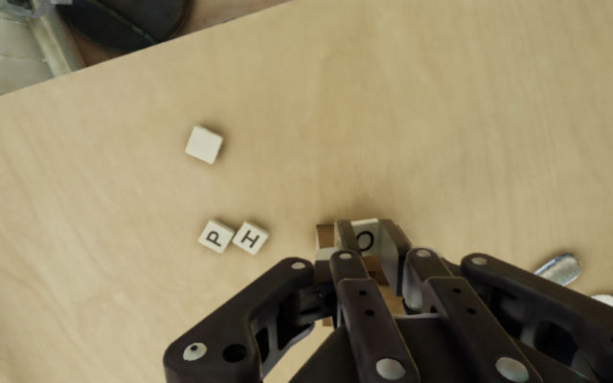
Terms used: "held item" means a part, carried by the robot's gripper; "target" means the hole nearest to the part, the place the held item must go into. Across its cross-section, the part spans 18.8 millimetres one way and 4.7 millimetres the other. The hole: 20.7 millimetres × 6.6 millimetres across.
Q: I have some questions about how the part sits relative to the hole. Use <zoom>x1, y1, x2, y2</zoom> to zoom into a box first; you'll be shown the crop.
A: <zoom>310, 180, 410, 280</zoom>
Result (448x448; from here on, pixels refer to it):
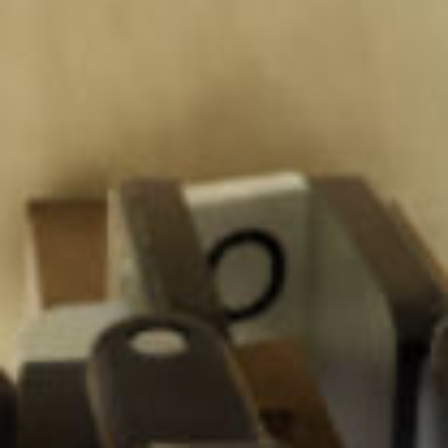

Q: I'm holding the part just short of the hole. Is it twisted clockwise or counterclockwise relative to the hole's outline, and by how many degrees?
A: Counterclockwise, 17.6 degrees.

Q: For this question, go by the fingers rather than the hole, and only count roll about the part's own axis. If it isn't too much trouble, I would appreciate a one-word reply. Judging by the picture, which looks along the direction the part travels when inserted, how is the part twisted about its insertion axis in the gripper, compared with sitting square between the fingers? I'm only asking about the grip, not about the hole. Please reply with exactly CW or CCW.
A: CCW

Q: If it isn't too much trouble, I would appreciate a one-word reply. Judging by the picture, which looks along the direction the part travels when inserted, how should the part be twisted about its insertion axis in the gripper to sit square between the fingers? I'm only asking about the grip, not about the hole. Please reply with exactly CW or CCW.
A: CW

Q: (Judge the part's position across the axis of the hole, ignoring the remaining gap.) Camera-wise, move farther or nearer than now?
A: Nearer

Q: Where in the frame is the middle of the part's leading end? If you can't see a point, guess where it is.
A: (228, 339)

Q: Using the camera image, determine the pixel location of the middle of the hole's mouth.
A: (211, 424)

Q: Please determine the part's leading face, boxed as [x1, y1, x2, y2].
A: [145, 317, 311, 362]

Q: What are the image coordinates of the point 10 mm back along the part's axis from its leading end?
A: (232, 259)

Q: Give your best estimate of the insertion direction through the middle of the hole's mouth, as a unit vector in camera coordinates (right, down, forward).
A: [-0.01, 0.96, 0.29]

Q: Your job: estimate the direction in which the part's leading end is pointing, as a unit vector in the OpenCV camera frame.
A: [0.01, 0.95, 0.30]

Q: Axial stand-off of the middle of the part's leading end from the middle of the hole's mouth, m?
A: 0.0086 m

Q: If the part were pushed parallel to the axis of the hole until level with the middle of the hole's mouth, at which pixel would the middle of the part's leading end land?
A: (224, 404)

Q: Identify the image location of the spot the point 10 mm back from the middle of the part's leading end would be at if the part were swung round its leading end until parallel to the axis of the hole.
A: (233, 259)
